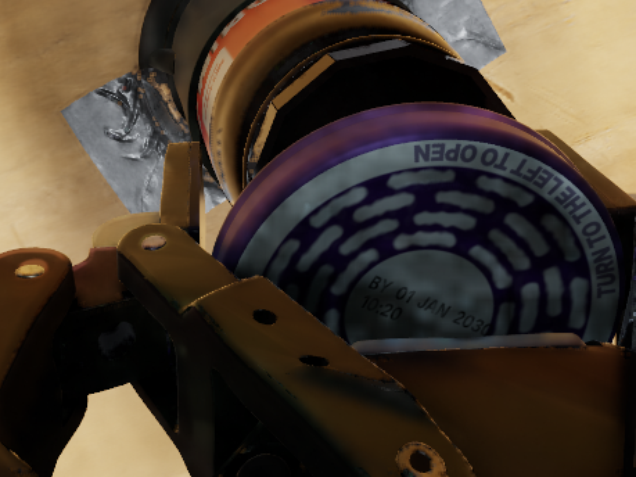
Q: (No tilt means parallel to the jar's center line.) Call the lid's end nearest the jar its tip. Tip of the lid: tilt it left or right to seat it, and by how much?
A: Left by 4.0°
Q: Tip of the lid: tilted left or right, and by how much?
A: Right by 4.0°
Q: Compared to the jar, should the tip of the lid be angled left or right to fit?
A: Left.
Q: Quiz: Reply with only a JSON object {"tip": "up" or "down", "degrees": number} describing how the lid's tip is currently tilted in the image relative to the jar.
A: {"tip": "up", "degrees": 6.3}
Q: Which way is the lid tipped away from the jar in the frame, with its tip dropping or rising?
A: rising
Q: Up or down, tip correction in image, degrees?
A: Down 6.3°
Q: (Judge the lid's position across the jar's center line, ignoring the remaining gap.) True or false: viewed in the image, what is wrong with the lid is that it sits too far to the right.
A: False
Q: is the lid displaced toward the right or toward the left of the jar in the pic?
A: toward the left
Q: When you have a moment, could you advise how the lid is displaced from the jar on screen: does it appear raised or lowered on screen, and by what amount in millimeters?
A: Lowered, 4.2 mm
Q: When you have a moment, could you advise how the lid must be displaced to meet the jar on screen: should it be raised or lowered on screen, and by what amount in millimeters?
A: Raised, 4.2 mm
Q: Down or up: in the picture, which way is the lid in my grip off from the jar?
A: down
